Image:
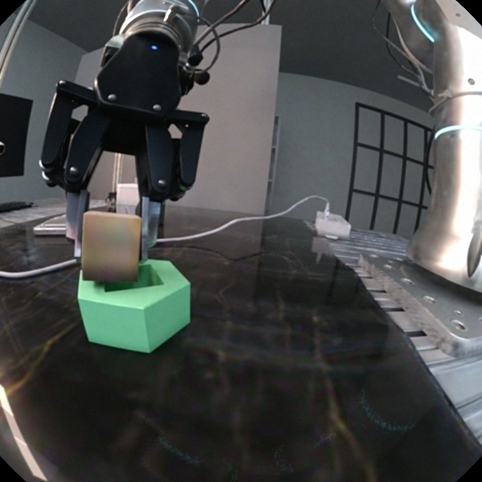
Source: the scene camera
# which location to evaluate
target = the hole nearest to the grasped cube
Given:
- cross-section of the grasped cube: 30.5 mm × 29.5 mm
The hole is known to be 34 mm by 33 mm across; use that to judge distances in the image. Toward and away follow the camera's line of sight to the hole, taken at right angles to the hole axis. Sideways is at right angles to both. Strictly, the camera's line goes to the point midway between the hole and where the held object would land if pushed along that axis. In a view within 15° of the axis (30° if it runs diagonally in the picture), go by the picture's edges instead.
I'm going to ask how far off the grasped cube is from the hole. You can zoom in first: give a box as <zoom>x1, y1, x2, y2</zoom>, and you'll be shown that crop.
<zoom>30, 160, 230, 360</zoom>
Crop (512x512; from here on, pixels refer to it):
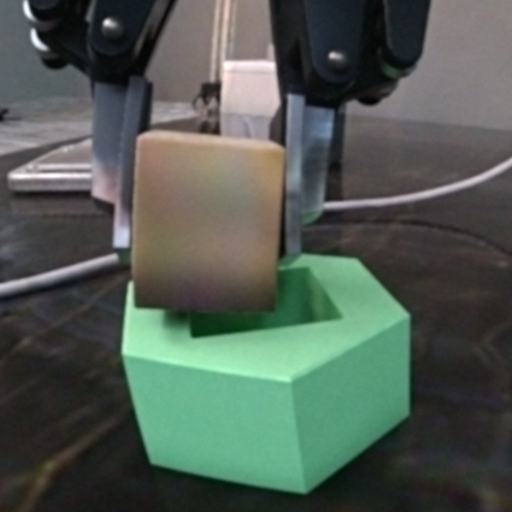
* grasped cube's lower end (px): (203,291)
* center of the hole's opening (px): (256,298)
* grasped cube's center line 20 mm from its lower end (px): (207,202)
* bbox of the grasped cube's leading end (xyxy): [132, 270, 276, 314]
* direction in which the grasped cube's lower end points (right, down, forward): [-0.14, 0.99, 0.10]
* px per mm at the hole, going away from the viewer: 1.8
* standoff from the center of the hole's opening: 3.3 mm
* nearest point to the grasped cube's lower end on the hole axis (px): (255,285)
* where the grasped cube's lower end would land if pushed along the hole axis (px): (205,304)
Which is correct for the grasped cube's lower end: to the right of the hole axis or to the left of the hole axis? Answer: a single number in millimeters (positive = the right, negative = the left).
-12.4
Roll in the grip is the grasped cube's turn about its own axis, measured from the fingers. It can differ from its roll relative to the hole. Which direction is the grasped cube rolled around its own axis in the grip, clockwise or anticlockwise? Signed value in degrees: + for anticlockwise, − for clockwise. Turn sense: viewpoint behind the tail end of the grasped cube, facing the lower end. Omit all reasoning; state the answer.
-3
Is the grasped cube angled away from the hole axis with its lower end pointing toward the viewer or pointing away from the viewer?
toward
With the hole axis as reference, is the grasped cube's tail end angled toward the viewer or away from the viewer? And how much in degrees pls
away, 6°
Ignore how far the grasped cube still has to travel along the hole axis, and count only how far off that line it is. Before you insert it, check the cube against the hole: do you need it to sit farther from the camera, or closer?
Farther
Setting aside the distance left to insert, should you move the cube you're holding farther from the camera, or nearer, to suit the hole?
Farther
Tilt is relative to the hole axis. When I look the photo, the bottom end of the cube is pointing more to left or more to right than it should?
left
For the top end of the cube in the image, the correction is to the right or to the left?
left
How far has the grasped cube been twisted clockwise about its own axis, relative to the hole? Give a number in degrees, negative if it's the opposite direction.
3
